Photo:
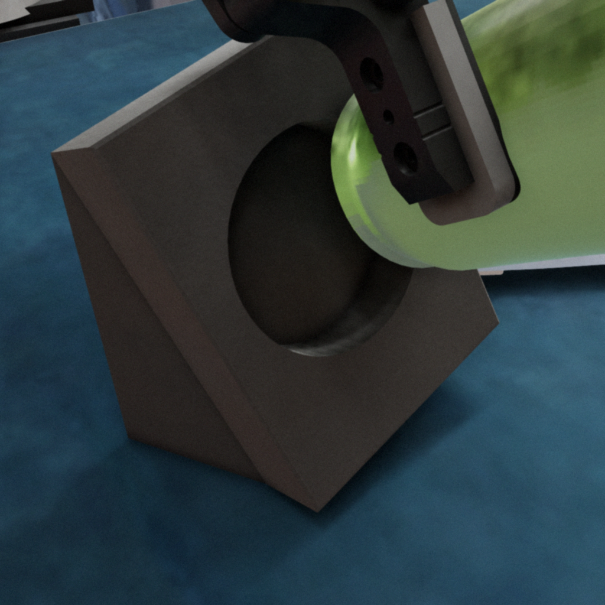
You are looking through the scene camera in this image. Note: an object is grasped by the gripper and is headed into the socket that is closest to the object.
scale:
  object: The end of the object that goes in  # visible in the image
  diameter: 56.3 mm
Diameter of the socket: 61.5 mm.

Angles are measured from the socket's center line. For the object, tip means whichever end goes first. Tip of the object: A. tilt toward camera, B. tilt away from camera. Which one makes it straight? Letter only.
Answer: A
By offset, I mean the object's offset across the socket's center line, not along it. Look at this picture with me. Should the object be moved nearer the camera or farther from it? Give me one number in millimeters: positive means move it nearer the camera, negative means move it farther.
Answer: +22.5 mm
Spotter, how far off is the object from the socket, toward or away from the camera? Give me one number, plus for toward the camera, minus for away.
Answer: -22.5 mm
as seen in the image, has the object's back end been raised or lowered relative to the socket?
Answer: it's been raised.
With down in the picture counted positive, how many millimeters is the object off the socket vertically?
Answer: -18.6 mm
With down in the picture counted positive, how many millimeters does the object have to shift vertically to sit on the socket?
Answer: 18.6 mm
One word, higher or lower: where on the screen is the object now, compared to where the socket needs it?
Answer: higher
